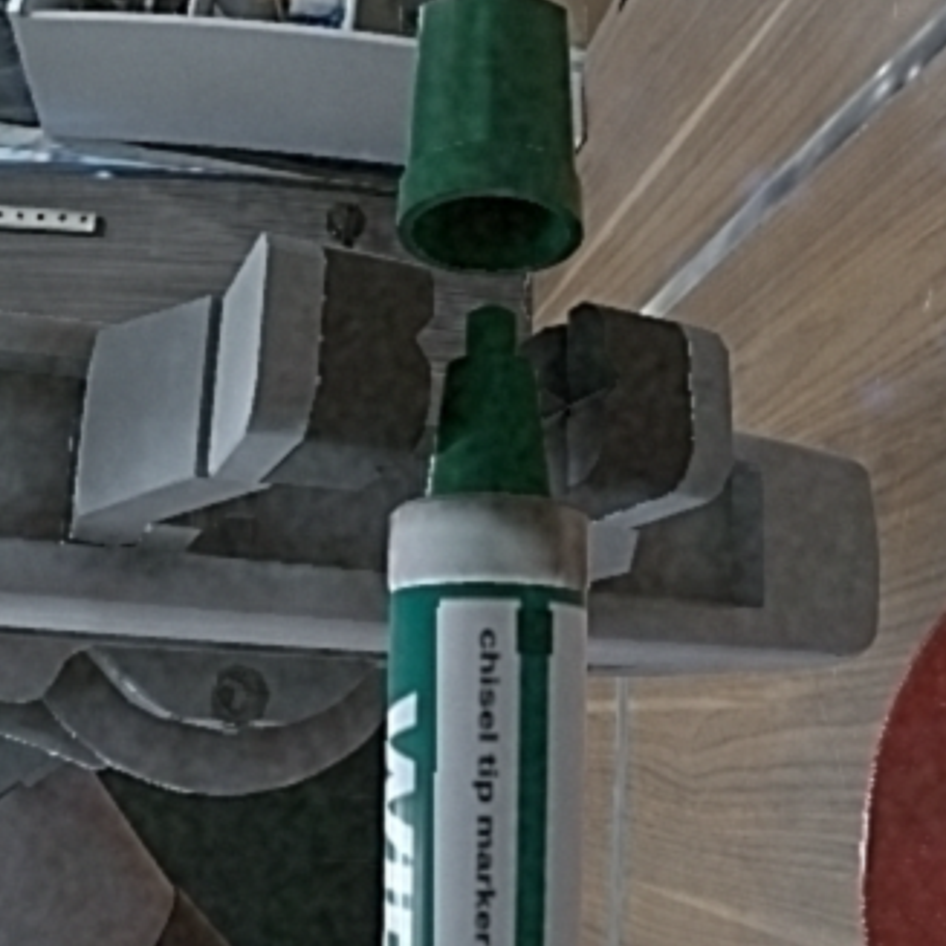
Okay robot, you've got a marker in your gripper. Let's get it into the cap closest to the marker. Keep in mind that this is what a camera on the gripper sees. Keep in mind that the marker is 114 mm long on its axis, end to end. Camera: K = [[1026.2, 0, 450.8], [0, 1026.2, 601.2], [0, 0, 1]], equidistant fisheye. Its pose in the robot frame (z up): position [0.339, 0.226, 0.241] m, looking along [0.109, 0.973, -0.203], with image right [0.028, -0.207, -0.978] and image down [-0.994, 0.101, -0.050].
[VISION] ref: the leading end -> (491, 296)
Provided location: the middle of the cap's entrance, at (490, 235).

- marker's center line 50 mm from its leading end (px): (484, 871)
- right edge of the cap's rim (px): (569, 237)
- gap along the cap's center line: 7.6 mm
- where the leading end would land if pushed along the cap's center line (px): (492, 223)
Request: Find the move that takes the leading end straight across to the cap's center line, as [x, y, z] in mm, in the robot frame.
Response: [-0.1, 2.3, -0.4]
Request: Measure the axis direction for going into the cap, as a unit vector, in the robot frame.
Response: [1.00, 0.04, -0.01]
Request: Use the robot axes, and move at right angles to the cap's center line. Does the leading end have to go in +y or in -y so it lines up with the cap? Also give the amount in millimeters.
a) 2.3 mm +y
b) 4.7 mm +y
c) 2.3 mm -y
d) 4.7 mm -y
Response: a
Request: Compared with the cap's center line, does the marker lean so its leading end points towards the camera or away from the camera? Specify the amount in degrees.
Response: towards, 1 deg
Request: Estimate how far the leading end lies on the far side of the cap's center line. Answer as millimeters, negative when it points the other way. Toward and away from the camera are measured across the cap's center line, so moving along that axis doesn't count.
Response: -2.3
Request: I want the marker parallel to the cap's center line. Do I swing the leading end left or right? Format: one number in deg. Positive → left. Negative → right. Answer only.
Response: -1
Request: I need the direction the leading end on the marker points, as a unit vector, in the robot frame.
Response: [1.00, 0.02, 0.01]
